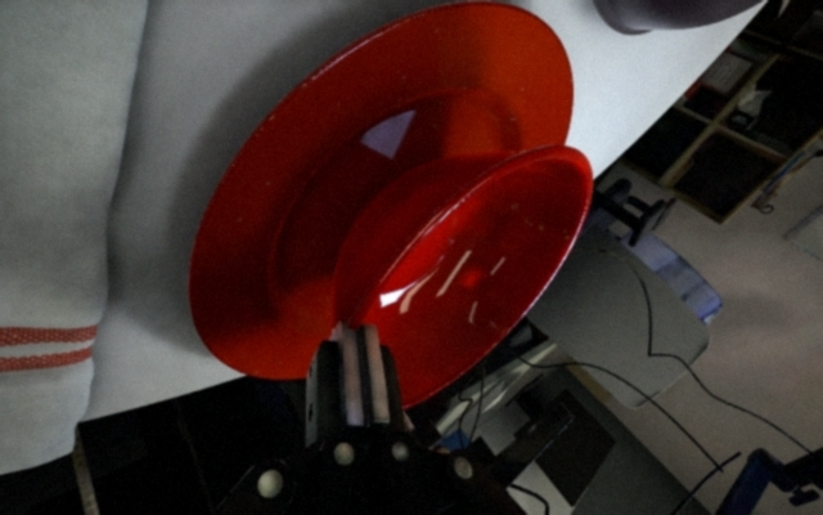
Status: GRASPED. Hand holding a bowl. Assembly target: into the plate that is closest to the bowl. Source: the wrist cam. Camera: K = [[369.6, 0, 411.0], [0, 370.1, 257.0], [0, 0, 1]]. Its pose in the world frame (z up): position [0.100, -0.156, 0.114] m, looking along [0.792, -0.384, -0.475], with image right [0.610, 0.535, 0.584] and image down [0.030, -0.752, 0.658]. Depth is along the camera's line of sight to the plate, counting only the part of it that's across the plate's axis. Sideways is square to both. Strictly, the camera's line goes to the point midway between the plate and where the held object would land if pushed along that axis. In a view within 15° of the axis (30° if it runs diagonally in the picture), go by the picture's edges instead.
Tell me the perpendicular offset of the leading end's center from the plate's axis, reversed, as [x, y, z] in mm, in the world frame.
[16.1, -6.7, 0.0]
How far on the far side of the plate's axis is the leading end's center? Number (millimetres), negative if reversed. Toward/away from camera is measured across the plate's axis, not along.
-17
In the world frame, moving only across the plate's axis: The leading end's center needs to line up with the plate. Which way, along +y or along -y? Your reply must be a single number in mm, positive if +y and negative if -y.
-7
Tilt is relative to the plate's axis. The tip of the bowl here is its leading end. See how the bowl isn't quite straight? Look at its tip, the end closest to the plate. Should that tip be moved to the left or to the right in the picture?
Right
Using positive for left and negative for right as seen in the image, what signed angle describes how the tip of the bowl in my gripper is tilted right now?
4°
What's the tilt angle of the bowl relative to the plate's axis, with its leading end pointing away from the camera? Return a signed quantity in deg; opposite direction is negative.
4
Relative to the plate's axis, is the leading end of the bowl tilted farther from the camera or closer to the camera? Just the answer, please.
Farther
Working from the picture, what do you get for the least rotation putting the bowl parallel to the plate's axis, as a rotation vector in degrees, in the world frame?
[5, 2, 0]
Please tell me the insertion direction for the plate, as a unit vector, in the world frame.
[0.00, 0.00, -1.00]
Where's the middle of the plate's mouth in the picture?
(417, 245)
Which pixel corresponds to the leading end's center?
(412, 240)
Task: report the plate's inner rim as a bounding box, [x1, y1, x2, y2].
[203, 25, 563, 375]
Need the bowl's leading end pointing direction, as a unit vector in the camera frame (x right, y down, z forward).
[-0.61, -0.59, 0.53]
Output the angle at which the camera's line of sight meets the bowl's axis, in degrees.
56°
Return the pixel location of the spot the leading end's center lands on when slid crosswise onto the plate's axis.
(422, 250)
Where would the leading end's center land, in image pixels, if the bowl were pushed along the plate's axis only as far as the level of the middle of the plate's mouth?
(407, 235)
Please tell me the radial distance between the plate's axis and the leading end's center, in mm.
17 mm
